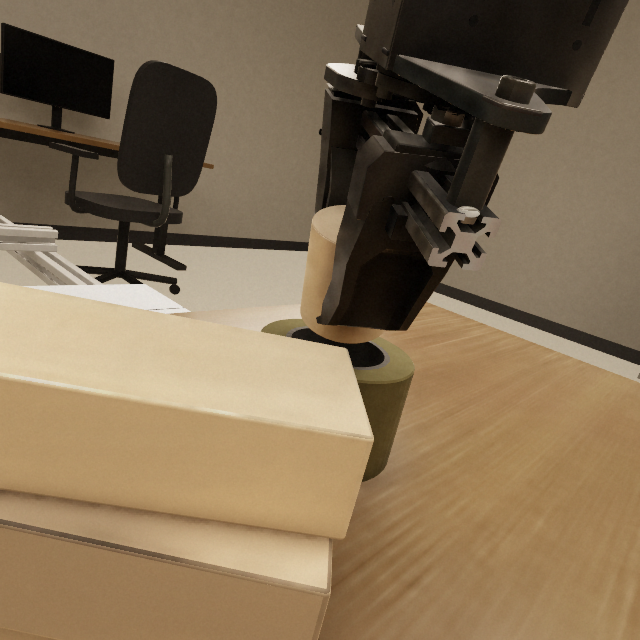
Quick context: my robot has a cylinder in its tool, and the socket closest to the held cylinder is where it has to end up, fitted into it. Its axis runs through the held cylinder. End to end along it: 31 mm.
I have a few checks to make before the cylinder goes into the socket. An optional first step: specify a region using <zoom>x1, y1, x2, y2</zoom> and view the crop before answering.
<zoom>250, 240, 440, 430</zoom>
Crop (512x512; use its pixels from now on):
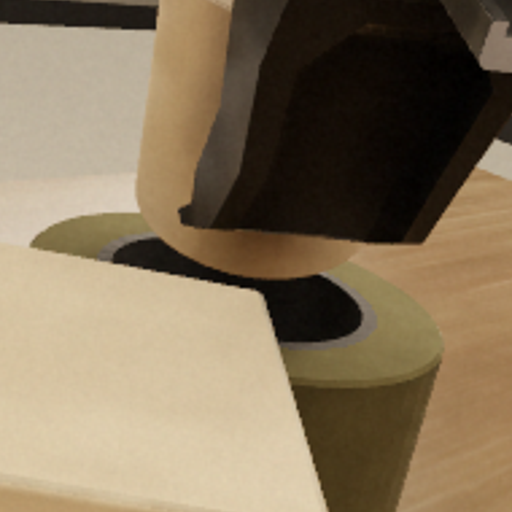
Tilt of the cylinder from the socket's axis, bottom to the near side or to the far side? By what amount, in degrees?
Far side, 20 degrees
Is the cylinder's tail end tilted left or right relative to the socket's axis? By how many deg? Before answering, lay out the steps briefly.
Bottom at (253, 201)
10 mm back along its center line: (267, 130)
If it were straight, that would be at (272, 120)
The difference has a component of 3.0 px left
At about 8.76 px/mm, that's 3.0 / 8.76 = 0.3 mm
Its tail end leans asin(0.3 / 10) = 2° that way, so its bottom points right
Final answer: Left, 2 degrees
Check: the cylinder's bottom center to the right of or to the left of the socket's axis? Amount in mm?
Left, 0.5 mm
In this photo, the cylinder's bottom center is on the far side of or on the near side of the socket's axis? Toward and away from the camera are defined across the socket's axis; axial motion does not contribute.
Near side
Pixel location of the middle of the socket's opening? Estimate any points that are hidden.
(237, 285)
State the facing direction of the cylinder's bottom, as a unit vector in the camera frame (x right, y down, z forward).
[-0.13, 0.80, 0.59]
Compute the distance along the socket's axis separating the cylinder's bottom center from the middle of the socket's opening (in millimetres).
12.0 mm
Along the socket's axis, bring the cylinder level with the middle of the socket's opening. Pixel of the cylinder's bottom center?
(230, 295)
